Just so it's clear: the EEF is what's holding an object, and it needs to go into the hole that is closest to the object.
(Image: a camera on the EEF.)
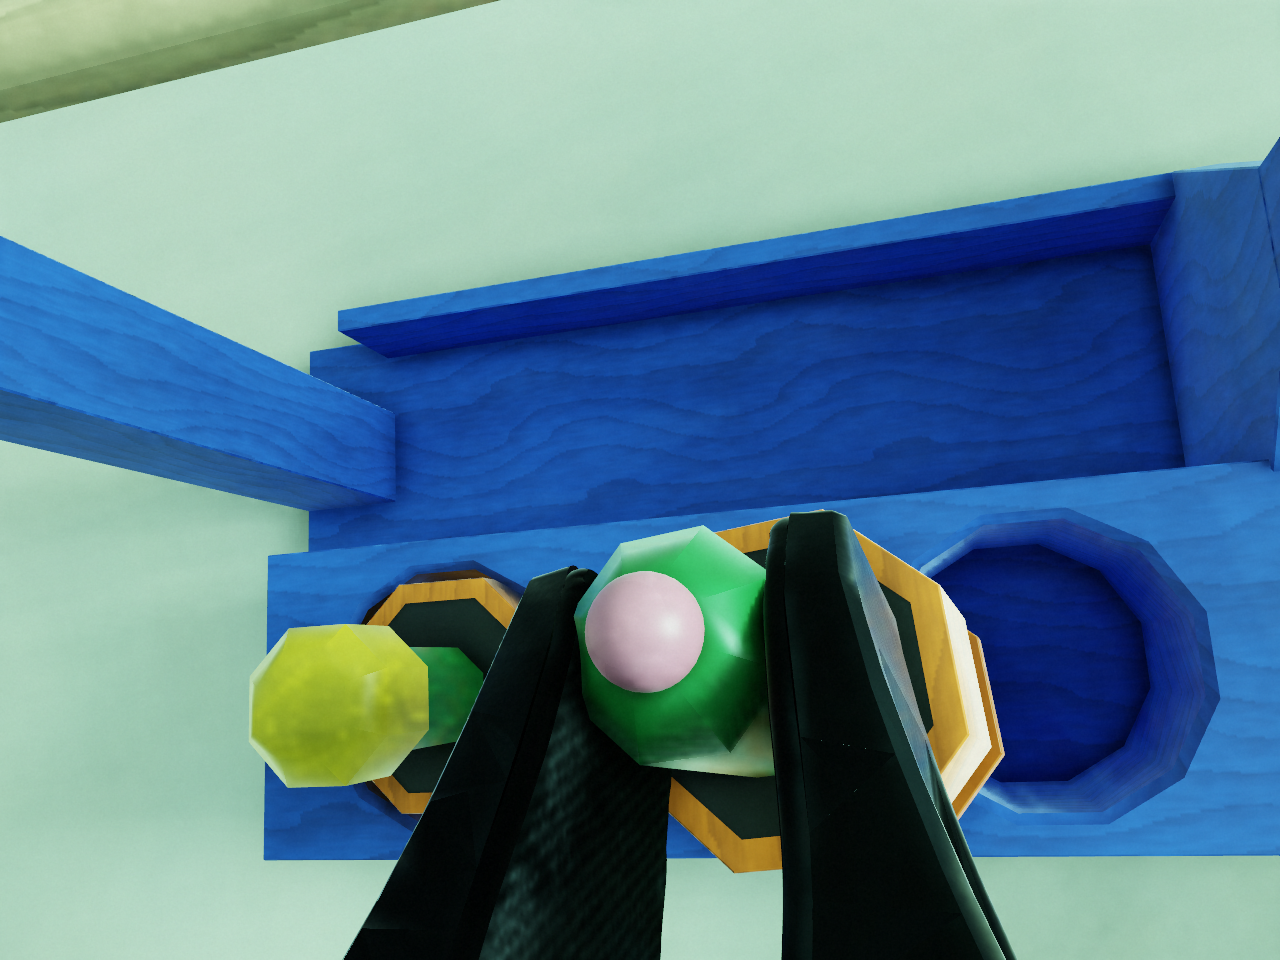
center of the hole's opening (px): (1042, 663)
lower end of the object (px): (857, 715)
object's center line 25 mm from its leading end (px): (816, 699)
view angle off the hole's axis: 6 degrees
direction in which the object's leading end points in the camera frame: [0.41, 0.29, 0.87]

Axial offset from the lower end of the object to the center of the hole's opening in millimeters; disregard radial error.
Unclear from nearly end-on: probably 0 to 18 mm. A look from the side would help.
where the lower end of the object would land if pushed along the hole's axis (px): (859, 713)

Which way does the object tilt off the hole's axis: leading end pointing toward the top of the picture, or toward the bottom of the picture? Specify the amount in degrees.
8 degrees down

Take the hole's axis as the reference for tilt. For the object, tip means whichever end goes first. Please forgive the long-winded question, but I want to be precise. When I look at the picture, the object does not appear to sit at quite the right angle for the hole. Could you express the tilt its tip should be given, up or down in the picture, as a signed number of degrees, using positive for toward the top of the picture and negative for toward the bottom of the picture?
+8°

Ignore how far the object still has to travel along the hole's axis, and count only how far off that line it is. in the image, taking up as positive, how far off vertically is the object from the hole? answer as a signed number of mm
-7.9 mm

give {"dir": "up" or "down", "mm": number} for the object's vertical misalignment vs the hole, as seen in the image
{"dir": "down", "mm": 7.9}

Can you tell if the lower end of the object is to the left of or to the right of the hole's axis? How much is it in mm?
27.5 mm left

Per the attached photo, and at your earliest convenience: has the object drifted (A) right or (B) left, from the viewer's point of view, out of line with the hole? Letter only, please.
B

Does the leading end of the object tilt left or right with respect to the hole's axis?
right

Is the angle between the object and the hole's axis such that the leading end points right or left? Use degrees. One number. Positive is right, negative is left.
8
